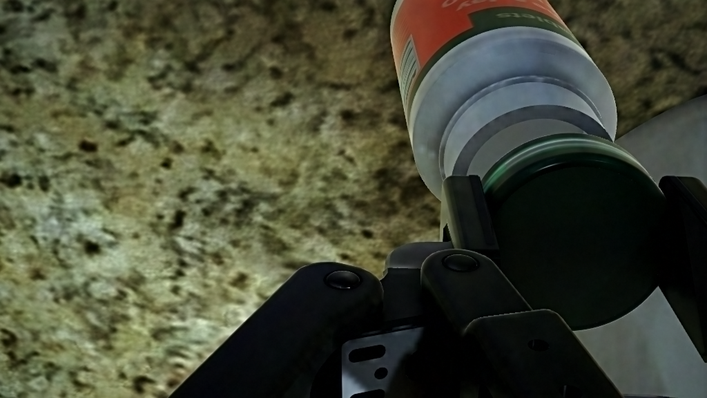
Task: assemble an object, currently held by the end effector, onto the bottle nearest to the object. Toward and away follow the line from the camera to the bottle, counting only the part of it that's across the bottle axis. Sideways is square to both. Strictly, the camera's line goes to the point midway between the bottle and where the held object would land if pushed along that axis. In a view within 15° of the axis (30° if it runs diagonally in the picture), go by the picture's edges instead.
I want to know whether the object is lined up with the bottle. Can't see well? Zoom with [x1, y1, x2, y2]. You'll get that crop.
[327, 0, 707, 380]
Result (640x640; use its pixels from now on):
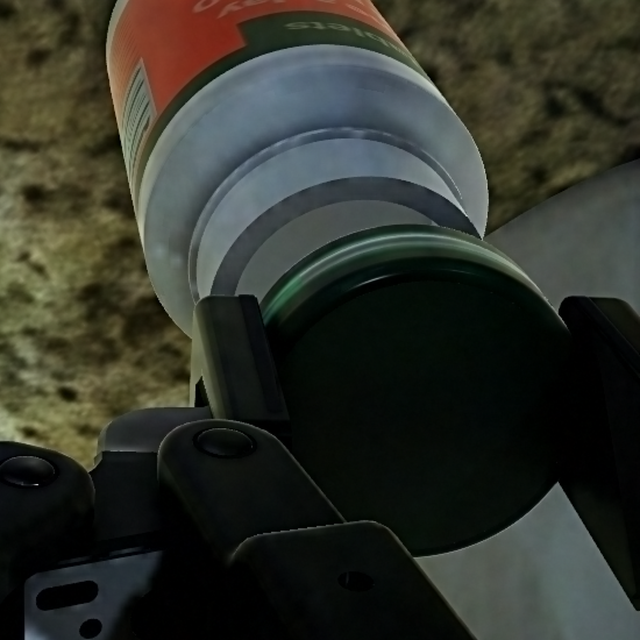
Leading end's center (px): [394, 370]
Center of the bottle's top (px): [349, 305]
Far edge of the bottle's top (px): [396, 408]
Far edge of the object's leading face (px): [449, 494]
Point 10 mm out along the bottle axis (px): [366, 345]
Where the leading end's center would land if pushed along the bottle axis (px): [372, 323]
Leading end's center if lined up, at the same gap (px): [369, 351]
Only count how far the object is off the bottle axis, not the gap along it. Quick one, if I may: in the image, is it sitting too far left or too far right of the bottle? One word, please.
right
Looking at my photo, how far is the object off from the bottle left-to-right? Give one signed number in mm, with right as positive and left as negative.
+1.8 mm
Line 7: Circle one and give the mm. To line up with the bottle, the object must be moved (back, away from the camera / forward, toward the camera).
Forward, toward the camera, 4.2 mm
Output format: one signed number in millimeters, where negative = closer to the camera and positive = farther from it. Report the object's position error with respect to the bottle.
4.2
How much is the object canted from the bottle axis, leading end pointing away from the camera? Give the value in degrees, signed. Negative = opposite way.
+10
